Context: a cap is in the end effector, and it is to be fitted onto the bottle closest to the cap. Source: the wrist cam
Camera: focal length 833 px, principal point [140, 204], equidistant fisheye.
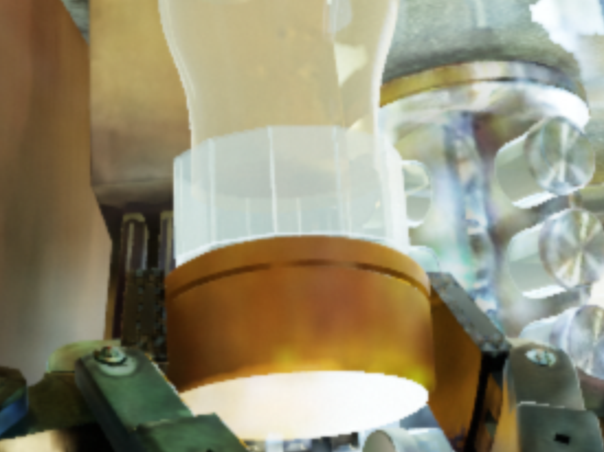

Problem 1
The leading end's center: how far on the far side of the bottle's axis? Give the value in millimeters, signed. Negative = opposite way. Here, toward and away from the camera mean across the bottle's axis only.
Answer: -3
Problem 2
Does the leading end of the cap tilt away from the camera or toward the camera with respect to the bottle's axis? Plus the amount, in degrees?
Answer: away, 13°
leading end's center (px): [292, 294]
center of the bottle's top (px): [291, 262]
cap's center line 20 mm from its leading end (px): [296, 391]
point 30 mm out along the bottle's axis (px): [298, 411]
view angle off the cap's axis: 67°
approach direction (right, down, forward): [-0.01, -0.96, 0.29]
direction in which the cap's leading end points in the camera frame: [0.03, -0.87, 0.49]
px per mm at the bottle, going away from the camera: 1.1
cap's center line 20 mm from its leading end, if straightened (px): [296, 395]
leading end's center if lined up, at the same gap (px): [293, 296]
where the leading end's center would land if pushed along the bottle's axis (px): [290, 259]
